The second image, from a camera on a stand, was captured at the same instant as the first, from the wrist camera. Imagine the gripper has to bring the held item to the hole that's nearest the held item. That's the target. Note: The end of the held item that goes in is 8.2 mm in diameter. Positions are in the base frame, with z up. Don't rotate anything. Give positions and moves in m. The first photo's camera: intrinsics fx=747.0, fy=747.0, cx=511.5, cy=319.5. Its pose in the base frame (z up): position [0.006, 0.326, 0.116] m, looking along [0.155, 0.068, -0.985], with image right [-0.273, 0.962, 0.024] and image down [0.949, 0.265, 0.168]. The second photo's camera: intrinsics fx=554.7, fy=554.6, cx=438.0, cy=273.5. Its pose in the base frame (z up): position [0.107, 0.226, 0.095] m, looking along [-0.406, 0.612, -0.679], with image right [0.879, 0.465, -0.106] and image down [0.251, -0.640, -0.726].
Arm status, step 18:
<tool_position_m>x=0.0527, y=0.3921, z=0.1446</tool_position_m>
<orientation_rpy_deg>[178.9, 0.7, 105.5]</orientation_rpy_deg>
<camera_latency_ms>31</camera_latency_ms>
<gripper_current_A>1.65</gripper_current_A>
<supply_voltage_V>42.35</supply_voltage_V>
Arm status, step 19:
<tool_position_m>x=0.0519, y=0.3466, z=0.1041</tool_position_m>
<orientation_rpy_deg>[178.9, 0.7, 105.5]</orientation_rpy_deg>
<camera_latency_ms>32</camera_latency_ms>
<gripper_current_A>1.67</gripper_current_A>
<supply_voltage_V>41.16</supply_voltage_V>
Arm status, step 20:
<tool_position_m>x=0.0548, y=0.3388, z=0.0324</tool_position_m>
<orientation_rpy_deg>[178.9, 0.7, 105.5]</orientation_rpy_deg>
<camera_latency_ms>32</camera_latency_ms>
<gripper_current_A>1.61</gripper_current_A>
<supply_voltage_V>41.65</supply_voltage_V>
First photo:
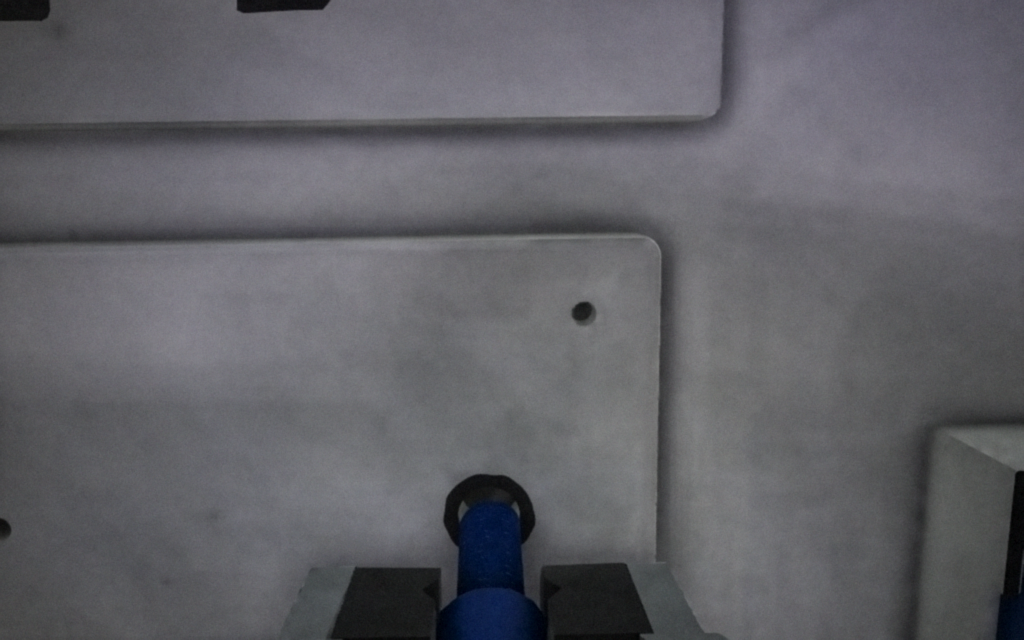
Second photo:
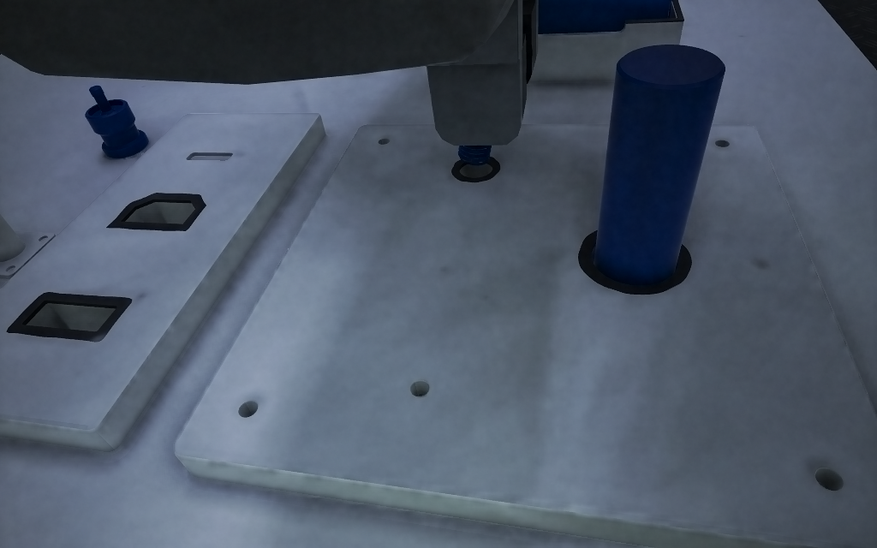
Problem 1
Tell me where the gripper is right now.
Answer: x=0.0548, y=0.3388, z=0.0324

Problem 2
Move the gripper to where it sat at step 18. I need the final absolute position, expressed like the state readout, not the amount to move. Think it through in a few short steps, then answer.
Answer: Now at x=0.0548, y=0.3388, z=0.0324
Move by x=-0.0021, y=0.0533, z=0.1122
x: 0.0548 - 0.0021 = 0.0527
y: 0.3388 + 0.0533 = 0.3921
z: 0.0324 + 0.1122 = 0.1446
Answer: x=0.0527, y=0.3921, z=0.1446

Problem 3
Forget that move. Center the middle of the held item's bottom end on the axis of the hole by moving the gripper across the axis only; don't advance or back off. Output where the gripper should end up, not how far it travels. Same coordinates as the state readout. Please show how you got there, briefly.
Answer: Now at x=0.0548, y=0.3388, z=0.0324
Move by x=0.0005, y=0.0000, z=0.0000
x: 0.0548 + 0.0005 = 0.0553
y: 0.3388 + 0.0000 = 0.3388
z: 0.0324 + 0.0000 = 0.0324
Answer: x=0.0553, y=0.3388, z=0.0324

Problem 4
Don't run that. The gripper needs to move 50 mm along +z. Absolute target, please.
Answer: x=0.0548, y=0.3388, z=0.0824
